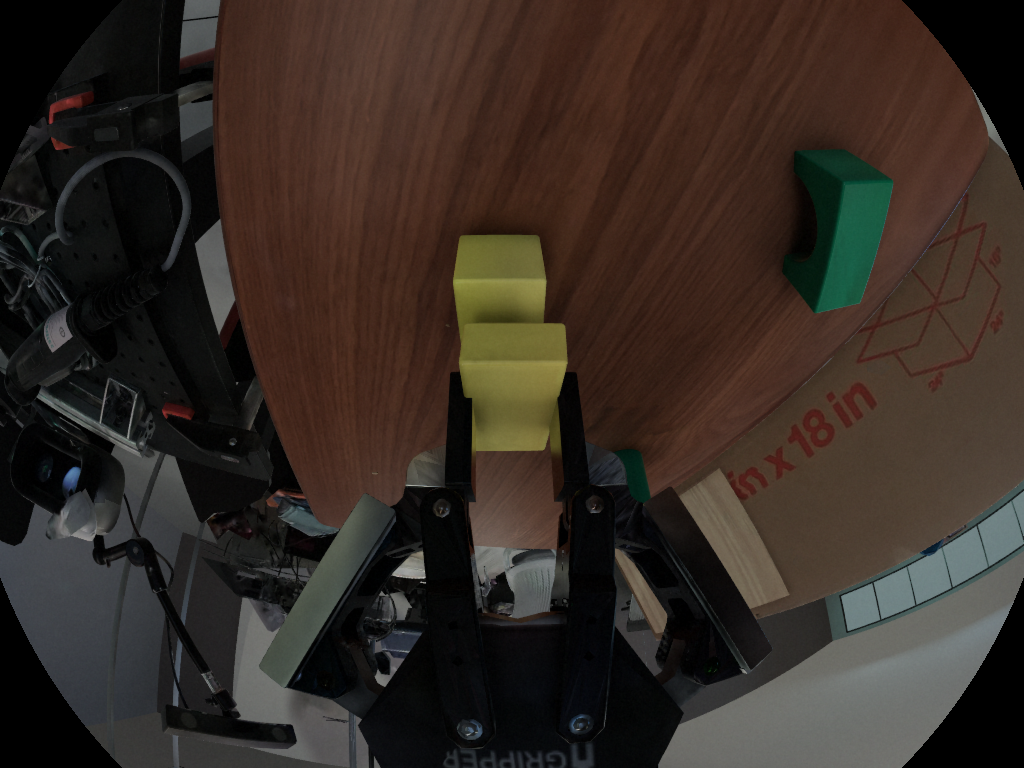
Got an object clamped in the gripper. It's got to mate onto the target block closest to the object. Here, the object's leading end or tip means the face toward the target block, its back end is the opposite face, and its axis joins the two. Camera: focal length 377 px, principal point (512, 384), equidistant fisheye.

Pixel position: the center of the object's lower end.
(512, 379)
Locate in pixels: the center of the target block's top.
(500, 317)
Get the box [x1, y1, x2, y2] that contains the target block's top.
[451, 280, 549, 349]
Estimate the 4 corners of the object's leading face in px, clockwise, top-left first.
(463, 321), (565, 321), (544, 418), (475, 419)
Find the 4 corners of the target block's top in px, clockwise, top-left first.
(451, 280), (549, 280), (542, 348), (459, 349)
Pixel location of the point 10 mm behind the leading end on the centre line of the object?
(512, 404)
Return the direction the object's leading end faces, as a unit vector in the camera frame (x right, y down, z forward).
[-0.02, -0.85, 0.53]
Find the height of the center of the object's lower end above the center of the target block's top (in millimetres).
9.0
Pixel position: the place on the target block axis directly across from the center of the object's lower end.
(500, 336)
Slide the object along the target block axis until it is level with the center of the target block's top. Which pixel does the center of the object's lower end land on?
(511, 360)
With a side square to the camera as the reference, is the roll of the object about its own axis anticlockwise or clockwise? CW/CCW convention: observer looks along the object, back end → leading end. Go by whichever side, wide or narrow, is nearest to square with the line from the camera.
Clockwise
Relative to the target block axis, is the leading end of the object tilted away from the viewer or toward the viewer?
Toward
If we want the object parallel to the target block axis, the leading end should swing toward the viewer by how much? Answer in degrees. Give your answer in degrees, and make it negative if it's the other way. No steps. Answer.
-7
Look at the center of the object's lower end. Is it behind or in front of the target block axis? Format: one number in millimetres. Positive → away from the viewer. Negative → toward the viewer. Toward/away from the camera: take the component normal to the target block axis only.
20.6
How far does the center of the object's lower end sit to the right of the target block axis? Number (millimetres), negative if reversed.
3.2
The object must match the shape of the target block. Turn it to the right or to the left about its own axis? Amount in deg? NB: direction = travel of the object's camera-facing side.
0 degrees
